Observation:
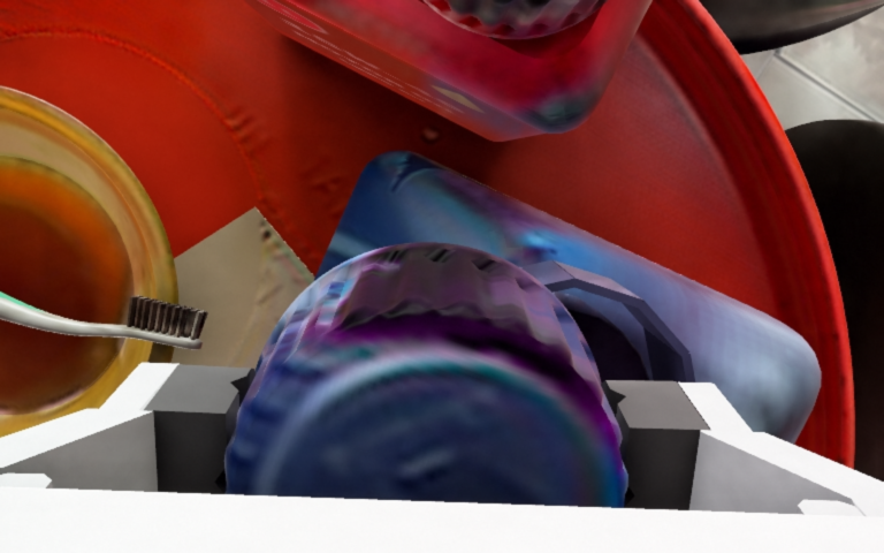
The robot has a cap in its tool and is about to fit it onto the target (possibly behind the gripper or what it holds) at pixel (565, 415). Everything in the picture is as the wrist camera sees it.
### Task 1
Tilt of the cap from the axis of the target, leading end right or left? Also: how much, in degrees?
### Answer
2 degrees right

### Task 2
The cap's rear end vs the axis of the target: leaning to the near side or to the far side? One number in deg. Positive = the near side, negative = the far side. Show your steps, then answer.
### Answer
Leading end at (427, 410)
20 mm back along its center line: (426, 477)
If it were straight, that would be at (428, 461)
The difference has a component of 15.1 px to the far side
At about 8.14 px/mm, that's 15.1 / 8.14 = 1.9 mm
Its rear end leans asin(1.9 / 20) = 5° that way, so its leading end points to the near side
So: -5

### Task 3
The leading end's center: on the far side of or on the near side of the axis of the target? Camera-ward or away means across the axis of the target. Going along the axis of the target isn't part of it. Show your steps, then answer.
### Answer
Leading end at (427, 410), target at (565, 415)
Gap along the axis ≈ 10.2 mm
Pushed straight on, it lands at (426, 390)
Its miss has a component of 63.1 px to the near side
Scale that way ≈ 6.29 px/mm
Offset = 63.1 / 6.29 = 10.0 mm
So: near side

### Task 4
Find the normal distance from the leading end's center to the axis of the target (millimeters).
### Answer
21.8
